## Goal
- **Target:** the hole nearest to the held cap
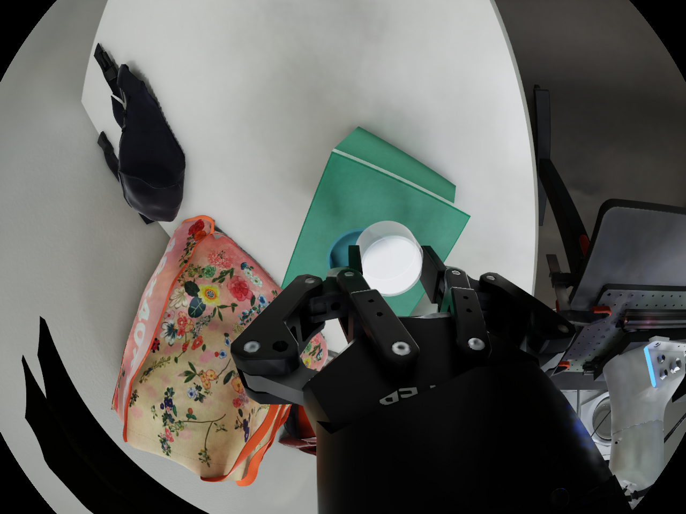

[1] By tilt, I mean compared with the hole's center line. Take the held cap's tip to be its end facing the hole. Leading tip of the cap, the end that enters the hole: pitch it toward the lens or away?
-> Toward the lens
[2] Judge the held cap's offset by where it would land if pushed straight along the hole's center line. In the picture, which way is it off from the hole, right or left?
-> right
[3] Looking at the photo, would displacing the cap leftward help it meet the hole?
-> Yes
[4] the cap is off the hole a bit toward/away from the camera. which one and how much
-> toward, 5 mm
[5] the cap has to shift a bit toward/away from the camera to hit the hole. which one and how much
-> away, 5 mm
